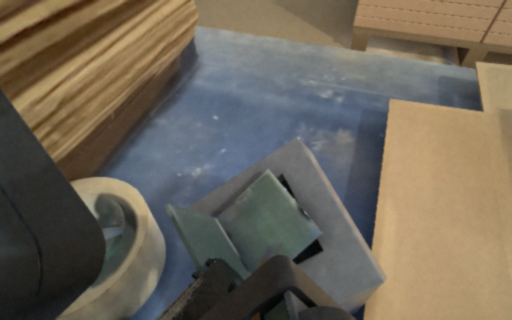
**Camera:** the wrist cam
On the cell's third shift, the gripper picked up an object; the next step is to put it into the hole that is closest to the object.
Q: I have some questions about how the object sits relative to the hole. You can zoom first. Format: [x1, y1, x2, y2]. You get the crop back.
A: [130, 80, 370, 320]
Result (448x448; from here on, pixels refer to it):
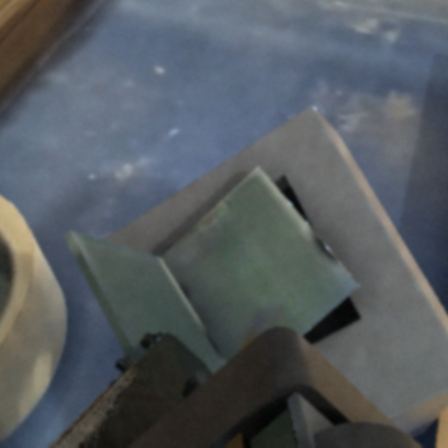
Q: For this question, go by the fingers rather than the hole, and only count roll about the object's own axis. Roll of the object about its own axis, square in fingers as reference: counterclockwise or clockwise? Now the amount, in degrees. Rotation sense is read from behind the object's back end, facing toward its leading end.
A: 1.2 degrees counterclockwise
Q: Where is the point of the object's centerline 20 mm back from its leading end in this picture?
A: (218, 262)
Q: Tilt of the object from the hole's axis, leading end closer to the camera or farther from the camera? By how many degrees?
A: 1.8 degrees closer
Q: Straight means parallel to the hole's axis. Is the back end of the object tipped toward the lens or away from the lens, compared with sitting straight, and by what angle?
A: Away from the lens, 1.8°
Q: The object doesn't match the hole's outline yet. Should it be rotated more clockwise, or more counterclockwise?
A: It should be rotated more clockwise.
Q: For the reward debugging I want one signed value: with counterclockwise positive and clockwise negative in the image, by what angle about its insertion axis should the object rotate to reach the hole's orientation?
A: -12.2°
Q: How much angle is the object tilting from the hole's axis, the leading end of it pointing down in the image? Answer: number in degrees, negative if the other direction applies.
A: 2.8
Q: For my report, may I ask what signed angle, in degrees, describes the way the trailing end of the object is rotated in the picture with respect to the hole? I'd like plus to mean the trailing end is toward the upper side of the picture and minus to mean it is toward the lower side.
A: +2.8°
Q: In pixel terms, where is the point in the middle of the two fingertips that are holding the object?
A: (177, 356)
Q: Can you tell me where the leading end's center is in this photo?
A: (250, 273)
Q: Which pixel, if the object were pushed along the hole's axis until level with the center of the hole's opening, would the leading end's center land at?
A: (257, 274)
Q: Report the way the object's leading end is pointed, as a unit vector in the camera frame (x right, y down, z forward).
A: [0.43, 0.32, 0.84]
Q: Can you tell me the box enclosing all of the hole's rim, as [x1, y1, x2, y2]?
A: [168, 174, 361, 391]
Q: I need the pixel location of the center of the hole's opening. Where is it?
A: (255, 279)
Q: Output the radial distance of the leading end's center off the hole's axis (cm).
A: 0.14
